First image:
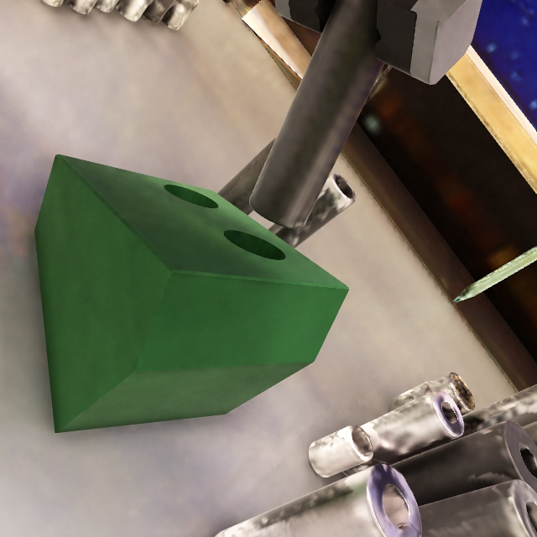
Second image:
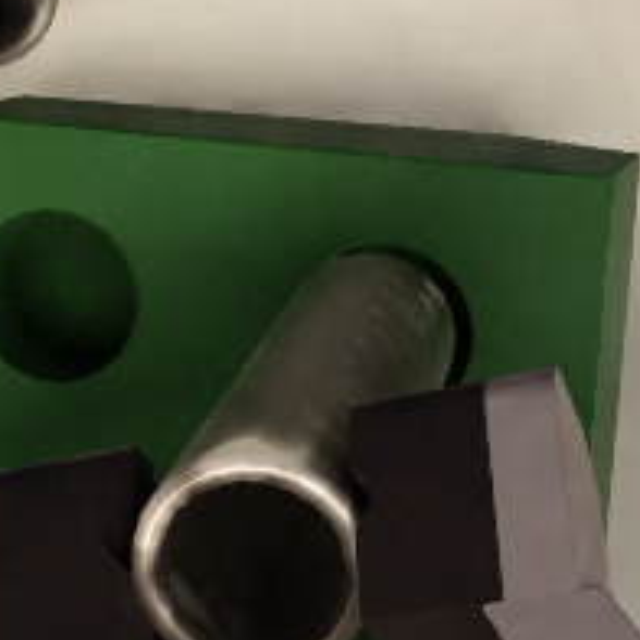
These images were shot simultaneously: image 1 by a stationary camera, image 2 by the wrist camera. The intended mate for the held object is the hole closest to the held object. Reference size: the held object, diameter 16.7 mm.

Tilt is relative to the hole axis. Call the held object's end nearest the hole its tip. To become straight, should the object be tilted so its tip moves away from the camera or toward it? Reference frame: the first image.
It should be tilted so its tip moves toward the camera.

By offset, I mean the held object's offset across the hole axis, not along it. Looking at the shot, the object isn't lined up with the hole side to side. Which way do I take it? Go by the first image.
Left

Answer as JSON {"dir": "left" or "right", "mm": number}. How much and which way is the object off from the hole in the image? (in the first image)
{"dir": "right", "mm": 2.2}

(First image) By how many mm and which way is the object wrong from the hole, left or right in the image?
2.2 mm right

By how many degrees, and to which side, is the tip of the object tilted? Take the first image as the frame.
2.2° to the left

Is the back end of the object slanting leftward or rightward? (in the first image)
It slants rightward.

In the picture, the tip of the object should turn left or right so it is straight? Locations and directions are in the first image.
right
